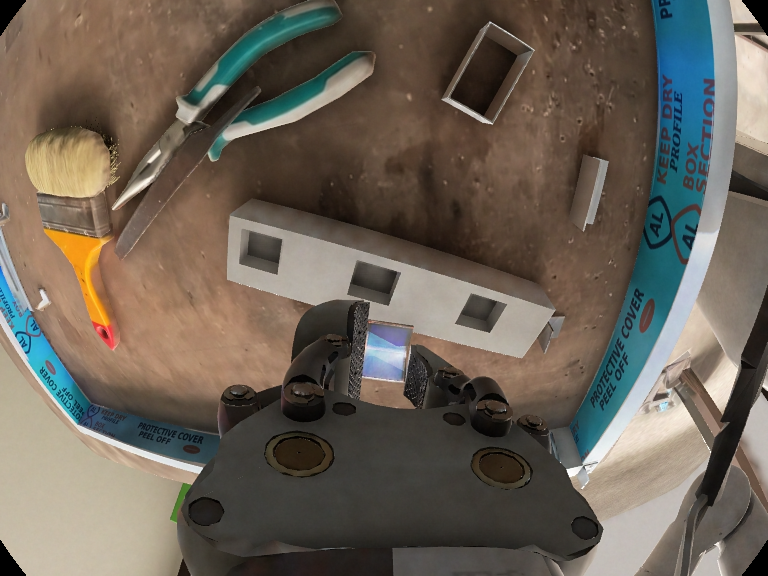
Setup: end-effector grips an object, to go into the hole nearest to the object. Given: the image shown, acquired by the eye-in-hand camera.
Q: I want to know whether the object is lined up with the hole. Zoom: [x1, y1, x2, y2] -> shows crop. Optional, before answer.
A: [300, 230, 470, 400]
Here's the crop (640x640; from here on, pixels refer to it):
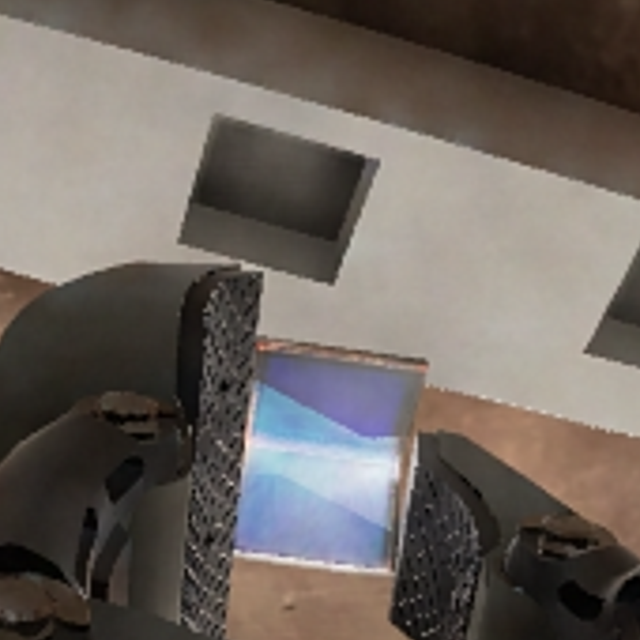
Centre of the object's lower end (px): (331, 403)
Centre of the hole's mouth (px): (275, 202)
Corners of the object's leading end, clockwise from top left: (256, 335), (428, 359), (398, 465), (241, 443)
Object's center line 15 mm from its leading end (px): (324, 492)
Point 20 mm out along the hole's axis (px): (263, 284)
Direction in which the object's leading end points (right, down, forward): [0.06, -0.58, 0.81]
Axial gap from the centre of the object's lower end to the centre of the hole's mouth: 0.028 m
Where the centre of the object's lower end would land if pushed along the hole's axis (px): (338, 278)
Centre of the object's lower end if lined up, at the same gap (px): (258, 322)

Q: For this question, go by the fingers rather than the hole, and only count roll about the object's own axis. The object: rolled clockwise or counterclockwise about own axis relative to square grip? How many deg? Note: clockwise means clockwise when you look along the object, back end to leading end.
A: Clockwise, 1.7°

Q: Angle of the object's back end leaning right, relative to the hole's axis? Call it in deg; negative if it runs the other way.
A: -0.3

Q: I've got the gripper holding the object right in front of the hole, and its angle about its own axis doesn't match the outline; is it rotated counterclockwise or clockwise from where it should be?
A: It's rotated 8.4° counterclockwise from where it should be.

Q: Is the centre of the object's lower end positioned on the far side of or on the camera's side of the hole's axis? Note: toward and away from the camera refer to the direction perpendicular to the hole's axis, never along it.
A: Far side

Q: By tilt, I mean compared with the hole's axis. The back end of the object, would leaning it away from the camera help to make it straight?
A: No

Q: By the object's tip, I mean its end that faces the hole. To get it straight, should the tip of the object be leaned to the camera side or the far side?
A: Lean it 3.9° to the far side.
